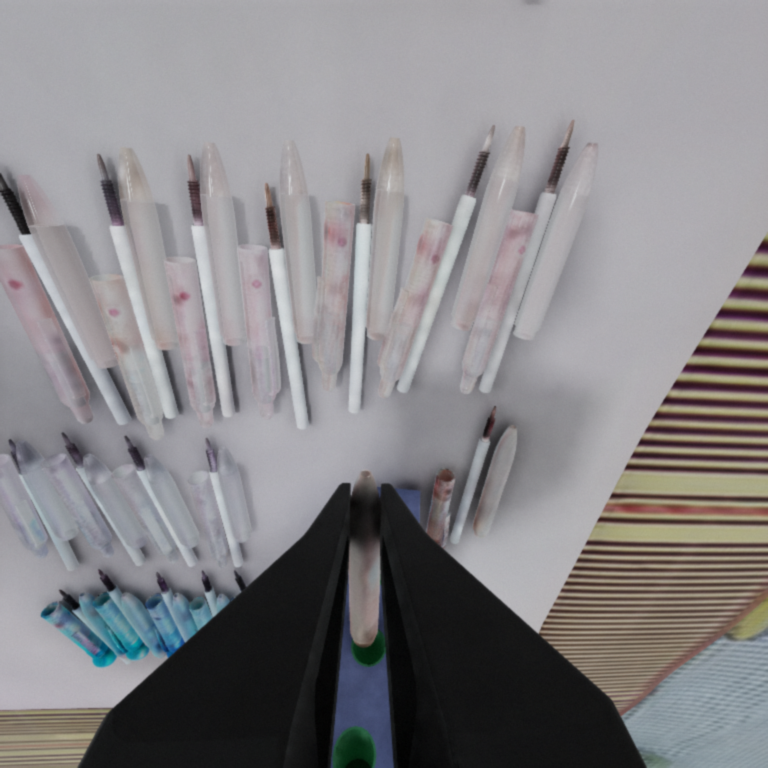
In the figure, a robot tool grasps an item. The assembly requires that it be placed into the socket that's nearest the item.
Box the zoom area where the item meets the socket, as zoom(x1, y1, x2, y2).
zoom(300, 560, 430, 690)
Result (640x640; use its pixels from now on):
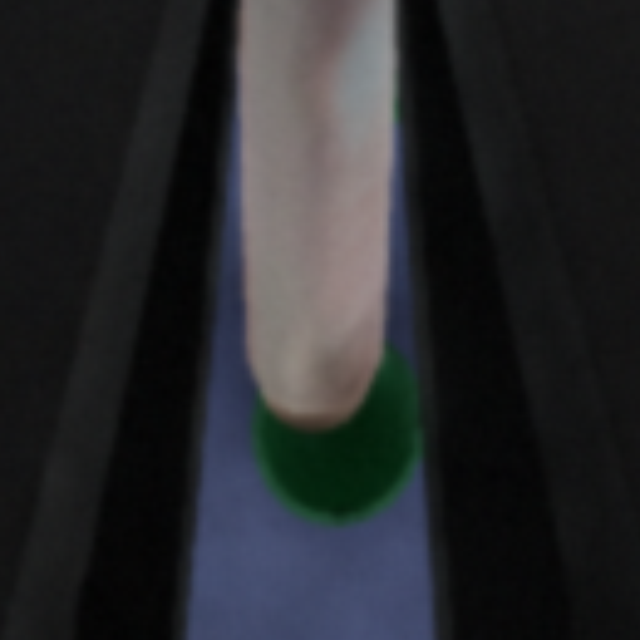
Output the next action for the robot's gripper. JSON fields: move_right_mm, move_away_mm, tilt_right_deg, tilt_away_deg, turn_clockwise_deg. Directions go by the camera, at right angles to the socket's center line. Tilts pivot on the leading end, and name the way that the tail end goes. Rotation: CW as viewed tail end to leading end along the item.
{"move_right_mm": 1.8, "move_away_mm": -3.2, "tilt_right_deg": -2, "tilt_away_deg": -2, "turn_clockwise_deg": 0}
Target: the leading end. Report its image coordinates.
(315, 368)
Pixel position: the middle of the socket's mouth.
(338, 421)
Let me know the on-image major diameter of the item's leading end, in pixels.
125 px
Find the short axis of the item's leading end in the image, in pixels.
112 px
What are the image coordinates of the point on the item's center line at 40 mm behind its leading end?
(317, 66)
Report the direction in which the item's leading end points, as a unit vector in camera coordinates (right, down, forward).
[-0.03, 0.87, 0.49]
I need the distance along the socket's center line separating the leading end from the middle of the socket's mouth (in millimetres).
1.8 mm
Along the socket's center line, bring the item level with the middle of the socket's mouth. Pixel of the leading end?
(315, 378)
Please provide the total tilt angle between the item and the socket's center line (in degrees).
2°
